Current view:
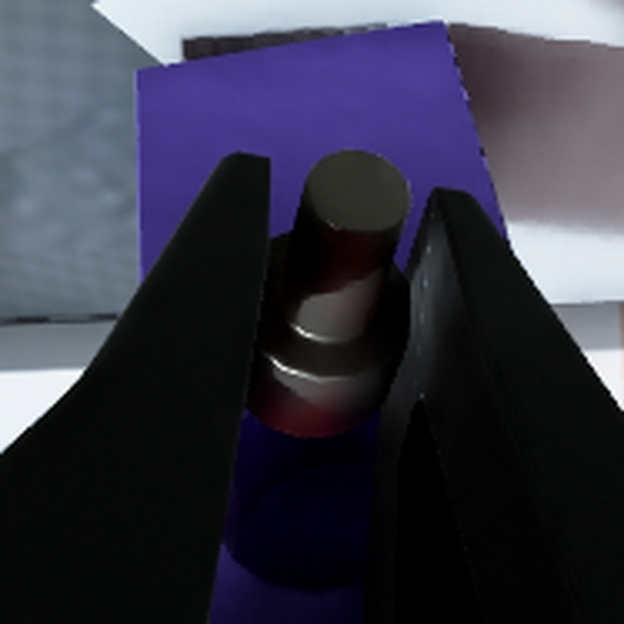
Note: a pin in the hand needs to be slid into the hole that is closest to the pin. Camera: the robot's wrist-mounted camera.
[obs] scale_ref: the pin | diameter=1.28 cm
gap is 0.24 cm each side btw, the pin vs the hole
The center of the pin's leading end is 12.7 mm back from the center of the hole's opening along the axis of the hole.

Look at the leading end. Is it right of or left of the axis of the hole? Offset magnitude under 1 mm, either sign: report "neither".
neither
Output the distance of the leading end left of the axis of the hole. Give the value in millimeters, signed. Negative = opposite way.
-0.4
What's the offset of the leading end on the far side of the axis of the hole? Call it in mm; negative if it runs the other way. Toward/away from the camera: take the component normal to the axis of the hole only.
1.8
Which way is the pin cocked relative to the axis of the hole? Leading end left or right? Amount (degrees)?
Left, 15.2°
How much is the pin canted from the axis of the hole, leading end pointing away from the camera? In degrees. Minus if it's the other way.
5.4
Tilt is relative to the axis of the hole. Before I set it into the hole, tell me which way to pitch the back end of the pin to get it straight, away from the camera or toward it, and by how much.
Away from the camera by 5.4°
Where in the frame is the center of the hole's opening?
(323, 479)
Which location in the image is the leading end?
(308, 360)
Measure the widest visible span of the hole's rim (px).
235 px
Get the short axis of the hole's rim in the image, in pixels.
203 px
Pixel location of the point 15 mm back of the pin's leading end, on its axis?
(346, 233)
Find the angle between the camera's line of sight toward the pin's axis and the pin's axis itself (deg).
34.4°
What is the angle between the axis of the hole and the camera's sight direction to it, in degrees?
32.2°
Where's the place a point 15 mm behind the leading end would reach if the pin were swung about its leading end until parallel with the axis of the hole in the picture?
(284, 224)
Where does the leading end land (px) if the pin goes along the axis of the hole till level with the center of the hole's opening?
(325, 458)
